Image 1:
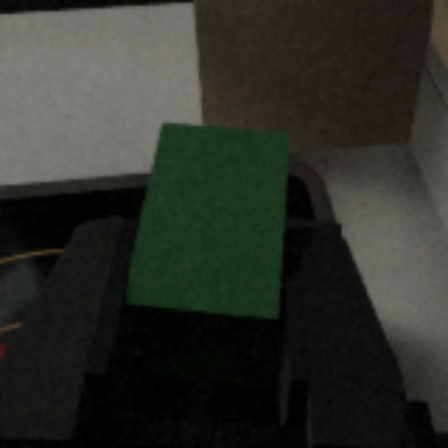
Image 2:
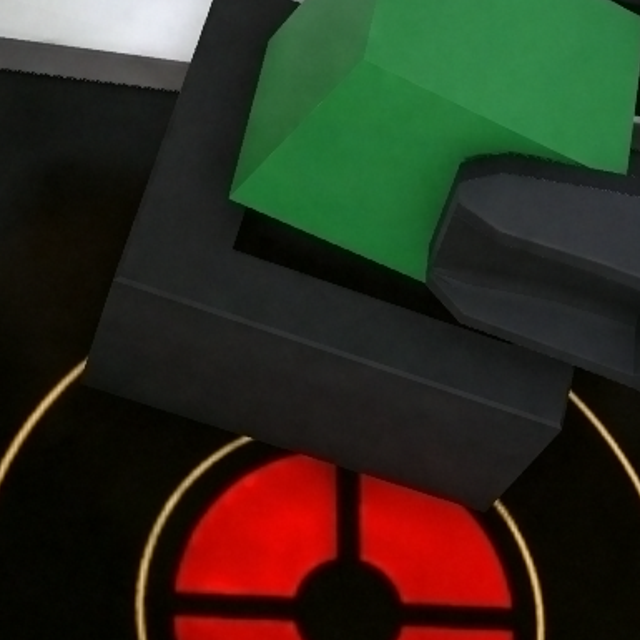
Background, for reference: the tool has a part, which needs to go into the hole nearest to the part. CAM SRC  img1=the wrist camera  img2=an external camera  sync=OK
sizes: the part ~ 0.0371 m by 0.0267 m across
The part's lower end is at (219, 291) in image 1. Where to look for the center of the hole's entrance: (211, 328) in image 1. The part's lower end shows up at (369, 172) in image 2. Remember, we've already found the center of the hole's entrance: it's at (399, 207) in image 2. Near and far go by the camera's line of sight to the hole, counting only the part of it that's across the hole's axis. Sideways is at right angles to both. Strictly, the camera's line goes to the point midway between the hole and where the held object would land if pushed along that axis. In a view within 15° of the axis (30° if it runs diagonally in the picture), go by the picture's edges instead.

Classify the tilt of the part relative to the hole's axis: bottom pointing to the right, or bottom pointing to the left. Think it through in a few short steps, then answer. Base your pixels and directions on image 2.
Bottom at (369, 172)
30 mm back along its center line: (479, 70)
If it were straight, that would be at (431, 56)
The difference has a component of 48.6 px to the right
At about 7.99 px/mm, that's 48.6 / 7.99 = 6.1 mm
Its top leans asin(6.1 / 30) = 12° that way, so its bottom points to the left
=> left
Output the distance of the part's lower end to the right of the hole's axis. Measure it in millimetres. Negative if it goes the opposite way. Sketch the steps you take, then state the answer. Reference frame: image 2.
Bottom at (369, 172), hole at (399, 207)
Gap along the axis ≈ 4.9 mm
Pushed straight in, it lands at (360, 189)
Its miss has a component of 43.2 px to the left
Scale that way ≈ 7.13 px/mm
Offset = 43.2 / 7.13 = 6.1 mm
=> -6.1
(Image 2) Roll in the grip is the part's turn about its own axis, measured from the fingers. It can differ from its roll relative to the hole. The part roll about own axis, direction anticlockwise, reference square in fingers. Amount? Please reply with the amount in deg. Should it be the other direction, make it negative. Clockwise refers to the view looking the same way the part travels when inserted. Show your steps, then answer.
Across its bottom, its midline runs from (249, 117) to (483, 223)
Square in the fingers, that would run from (247, 124) to (484, 216)
So it's rolled about 4° clockwise
=> -4
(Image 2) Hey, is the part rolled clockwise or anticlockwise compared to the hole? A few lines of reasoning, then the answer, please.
Across its bottom, its midline runs from (249, 117) to (483, 223)
Matched to the hole, that would run from (250, 111) to (482, 229)
So it's rolled about 3° anticlockwise
=> anticlockwise
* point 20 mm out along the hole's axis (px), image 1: (208, 273)
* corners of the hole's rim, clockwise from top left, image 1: (167, 244), (287, 259), (267, 435), (118, 412)
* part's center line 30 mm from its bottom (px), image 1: (215, 231)
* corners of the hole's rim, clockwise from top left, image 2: (289, 72), (552, 170), (512, 345), (232, 249)
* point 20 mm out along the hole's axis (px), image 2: (440, 137)
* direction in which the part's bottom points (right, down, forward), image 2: [-0.56, 0.37, 0.75]
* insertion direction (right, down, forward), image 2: [-0.36, 0.41, 0.84]
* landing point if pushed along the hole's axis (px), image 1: (219, 304)
